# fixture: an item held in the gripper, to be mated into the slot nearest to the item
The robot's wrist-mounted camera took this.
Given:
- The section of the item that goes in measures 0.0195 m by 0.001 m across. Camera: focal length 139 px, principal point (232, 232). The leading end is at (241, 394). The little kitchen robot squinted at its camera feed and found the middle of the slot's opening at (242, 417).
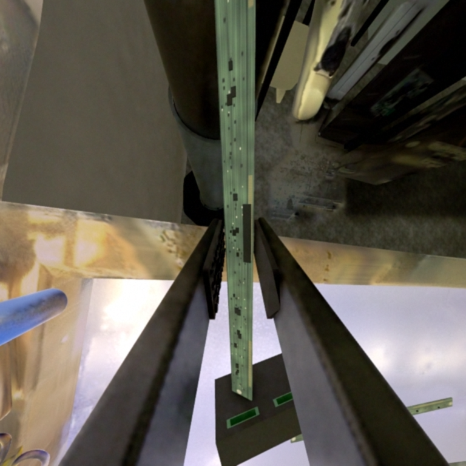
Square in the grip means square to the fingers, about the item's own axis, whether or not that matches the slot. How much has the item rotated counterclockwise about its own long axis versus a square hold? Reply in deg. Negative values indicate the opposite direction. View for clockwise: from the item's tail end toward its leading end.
-20.0

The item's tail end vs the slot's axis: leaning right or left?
right

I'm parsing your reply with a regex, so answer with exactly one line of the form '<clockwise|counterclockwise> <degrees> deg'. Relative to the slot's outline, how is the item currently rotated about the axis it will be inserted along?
clockwise 31.9 deg

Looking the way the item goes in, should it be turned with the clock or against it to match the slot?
Against it

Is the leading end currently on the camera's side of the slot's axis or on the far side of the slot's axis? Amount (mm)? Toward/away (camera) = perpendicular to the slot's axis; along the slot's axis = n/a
far side, 12.2 mm

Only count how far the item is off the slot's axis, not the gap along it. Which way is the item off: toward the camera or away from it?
Away from the camera, 12.2 mm.

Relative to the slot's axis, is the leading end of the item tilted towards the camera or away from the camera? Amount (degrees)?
away, 15.0°

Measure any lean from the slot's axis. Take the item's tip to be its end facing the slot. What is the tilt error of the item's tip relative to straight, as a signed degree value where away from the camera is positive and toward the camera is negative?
+15.0°

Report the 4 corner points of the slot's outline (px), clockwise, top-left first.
(229, 419), (254, 408), (256, 414), (230, 426)

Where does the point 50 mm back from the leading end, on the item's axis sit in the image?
(241, 355)

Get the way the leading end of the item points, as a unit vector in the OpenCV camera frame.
[0.03, 0.97, 0.25]

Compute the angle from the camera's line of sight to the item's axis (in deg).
26.0°

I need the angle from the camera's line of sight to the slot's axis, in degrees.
36.1°

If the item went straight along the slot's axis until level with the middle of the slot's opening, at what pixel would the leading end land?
(242, 398)
